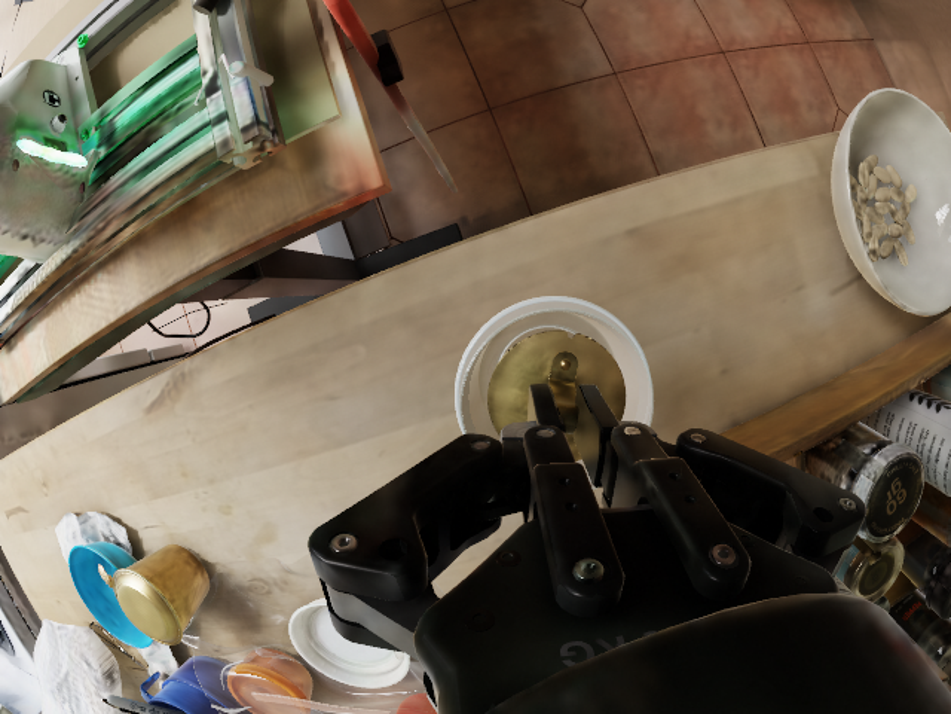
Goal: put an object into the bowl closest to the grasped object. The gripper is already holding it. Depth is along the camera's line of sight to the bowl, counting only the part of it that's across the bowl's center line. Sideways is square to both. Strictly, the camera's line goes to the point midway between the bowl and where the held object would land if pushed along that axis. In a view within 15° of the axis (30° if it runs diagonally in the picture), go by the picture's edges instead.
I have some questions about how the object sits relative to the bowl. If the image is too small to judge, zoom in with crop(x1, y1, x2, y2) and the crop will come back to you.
crop(420, 220, 750, 550)
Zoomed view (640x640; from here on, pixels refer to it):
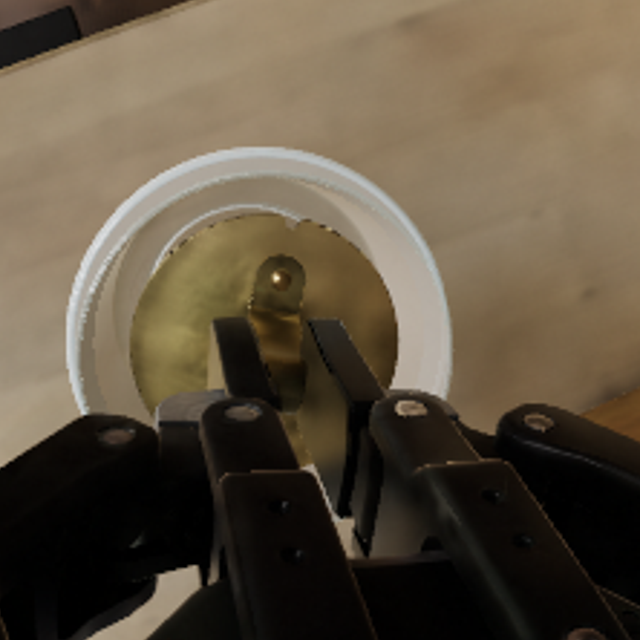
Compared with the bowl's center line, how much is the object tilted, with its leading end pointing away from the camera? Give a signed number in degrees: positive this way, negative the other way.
-1
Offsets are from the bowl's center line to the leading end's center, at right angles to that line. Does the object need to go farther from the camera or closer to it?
Farther from the camera, by 4 mm.
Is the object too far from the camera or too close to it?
Too close to the camera, by 4 mm.
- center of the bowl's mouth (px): [267, 364]
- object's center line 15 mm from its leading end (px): [269, 366]
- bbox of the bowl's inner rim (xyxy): [81, 178, 446, 533]
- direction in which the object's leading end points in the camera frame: [0.11, -0.18, 0.98]
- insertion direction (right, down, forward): [0.09, -0.15, 0.98]
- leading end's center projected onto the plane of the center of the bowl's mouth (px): [264, 345]
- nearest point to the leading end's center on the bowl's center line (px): [267, 366]
